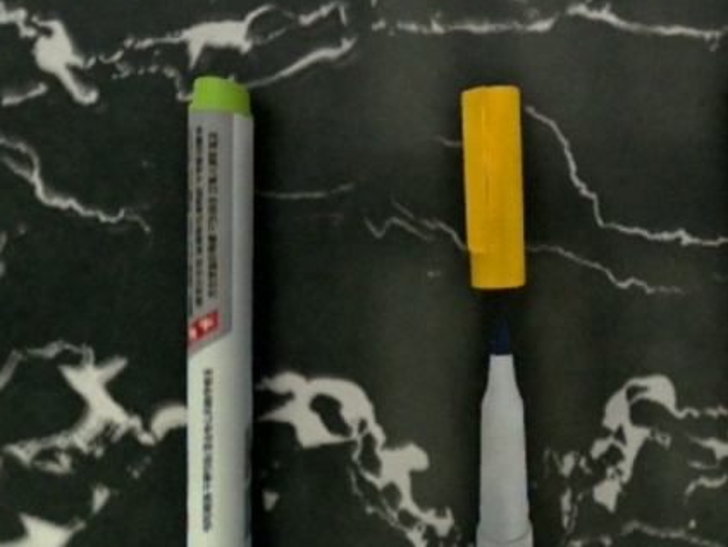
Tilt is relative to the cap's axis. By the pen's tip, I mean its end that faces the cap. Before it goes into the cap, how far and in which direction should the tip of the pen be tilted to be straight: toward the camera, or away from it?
11° toward the camera
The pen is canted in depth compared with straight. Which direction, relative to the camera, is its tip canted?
Away from the camera
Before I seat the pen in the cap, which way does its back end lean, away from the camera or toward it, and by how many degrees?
Toward the camera, by 11 degrees.
